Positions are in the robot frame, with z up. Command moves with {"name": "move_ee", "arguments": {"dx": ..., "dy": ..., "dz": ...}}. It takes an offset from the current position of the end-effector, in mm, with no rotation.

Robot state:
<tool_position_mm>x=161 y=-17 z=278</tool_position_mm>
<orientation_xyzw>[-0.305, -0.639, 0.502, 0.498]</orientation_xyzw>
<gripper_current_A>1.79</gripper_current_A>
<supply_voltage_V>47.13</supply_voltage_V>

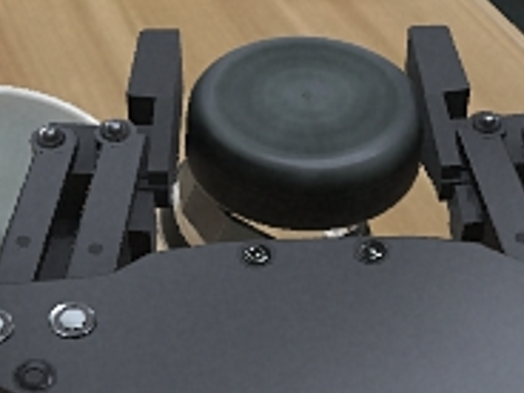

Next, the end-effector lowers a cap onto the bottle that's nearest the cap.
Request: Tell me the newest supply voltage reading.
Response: 47.13 V
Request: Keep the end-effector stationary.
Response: {"name": "move_ee", "arguments": {"dx": 0, "dy": 0, "dz": 0}}
